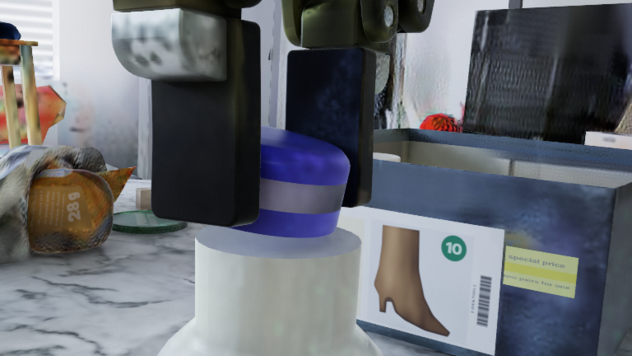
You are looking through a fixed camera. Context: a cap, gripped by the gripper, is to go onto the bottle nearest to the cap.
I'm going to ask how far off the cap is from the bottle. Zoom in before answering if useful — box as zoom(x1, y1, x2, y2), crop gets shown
zoom(110, 0, 460, 350)
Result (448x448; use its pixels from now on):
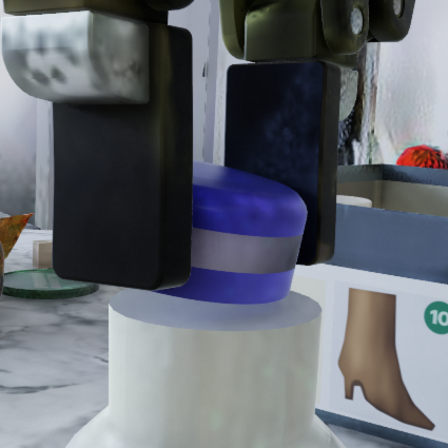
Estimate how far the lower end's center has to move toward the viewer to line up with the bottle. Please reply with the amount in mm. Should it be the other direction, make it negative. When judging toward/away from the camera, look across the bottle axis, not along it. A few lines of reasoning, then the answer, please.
Lower end at [179, 270], bottle at [216, 302]
Gap along the axis ≈ 4.5 mm
Pushed straight on, it lands at [178, 295]
Its miss has a component of 5.6 px away from the viewer
Scale that way ≈ 1.35 px/mm
Offset = 5.6 / 1.35 = 4.1 mm
Final answer: 4.1
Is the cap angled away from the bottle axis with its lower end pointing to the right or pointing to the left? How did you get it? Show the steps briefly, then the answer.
Lower end at [179, 270]
10 mm back along its center line: [190, 214]
If it were straight, that would be at [181, 213]
The difference has a component of 8.6 px to the right
At about 5.86 px/mm, that's 8.6 / 5.86 = 1.5 mm
Its tail end leans asin(1.5 / 10) = 9° that way, so its lower end points to the left
Final answer: Left
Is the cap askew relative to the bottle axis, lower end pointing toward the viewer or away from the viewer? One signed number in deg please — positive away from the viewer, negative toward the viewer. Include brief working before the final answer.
If it were straight, the cap would be seen about 78° from end-on
It's seen about 77° from end-on
Its tail end leans 78 - 77 = 1° toward the viewer, so its lower end points away from the viewer
Final answer: 1
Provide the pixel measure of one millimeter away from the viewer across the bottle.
1.4
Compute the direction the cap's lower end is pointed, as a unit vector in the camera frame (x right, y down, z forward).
[-0.20, 0.97, 0.17]
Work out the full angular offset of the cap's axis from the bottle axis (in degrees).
9°
